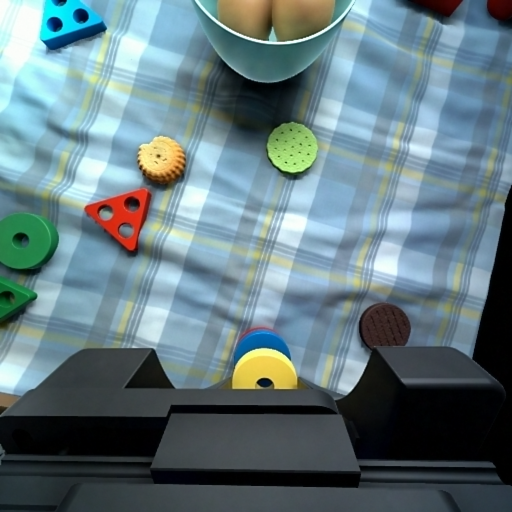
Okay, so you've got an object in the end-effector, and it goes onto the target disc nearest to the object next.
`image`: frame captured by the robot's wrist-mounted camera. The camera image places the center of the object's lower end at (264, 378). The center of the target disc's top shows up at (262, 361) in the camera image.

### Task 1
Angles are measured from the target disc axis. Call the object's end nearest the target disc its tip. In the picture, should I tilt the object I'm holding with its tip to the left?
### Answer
Yes

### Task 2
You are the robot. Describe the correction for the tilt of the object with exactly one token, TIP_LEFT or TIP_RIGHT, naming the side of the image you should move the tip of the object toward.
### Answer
TIP_LEFT

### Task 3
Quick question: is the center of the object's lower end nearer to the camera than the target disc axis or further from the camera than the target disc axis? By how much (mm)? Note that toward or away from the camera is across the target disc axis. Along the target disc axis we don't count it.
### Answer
further, 4 mm

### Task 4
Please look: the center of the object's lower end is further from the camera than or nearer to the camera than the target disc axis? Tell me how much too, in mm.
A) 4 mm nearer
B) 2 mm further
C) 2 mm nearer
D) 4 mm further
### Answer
D

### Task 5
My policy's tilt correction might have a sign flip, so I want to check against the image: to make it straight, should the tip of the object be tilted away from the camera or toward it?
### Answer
The tip should be tilted away from the camera.

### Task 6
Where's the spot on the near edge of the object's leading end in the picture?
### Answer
(259, 348)

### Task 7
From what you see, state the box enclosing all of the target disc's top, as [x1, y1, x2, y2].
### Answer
[233, 332, 291, 390]

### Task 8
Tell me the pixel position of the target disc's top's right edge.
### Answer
(291, 356)

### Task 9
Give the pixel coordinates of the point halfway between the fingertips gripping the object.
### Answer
(263, 382)

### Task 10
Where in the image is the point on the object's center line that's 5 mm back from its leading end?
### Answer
(264, 383)

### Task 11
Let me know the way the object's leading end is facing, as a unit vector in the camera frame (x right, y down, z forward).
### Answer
[0.03, -0.08, 1.00]

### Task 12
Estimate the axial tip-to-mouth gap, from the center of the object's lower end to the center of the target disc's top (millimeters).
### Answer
16 mm

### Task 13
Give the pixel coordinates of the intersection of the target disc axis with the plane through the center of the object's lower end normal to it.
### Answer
(264, 372)

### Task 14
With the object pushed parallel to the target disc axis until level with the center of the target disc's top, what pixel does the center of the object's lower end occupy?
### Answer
(262, 367)
